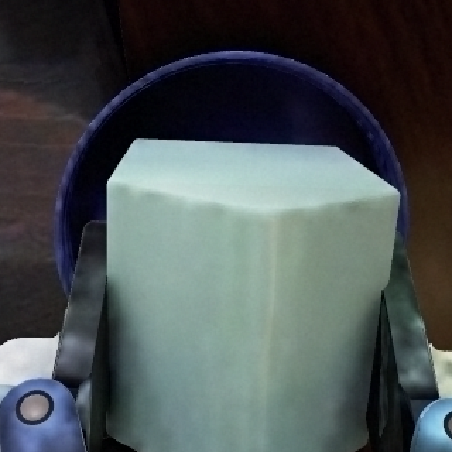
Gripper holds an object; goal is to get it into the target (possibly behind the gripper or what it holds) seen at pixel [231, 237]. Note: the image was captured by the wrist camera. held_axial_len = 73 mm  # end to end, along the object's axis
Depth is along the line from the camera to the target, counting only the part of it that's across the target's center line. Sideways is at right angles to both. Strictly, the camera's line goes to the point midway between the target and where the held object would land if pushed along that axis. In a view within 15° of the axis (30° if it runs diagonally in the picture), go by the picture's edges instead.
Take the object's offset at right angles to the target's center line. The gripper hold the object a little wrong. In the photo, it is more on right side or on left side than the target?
Left side
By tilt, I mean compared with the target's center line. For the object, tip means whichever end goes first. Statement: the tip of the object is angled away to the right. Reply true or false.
true
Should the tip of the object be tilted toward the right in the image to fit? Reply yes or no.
no
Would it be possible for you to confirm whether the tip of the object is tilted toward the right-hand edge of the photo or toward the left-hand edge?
It is tilted toward the right-hand edge.
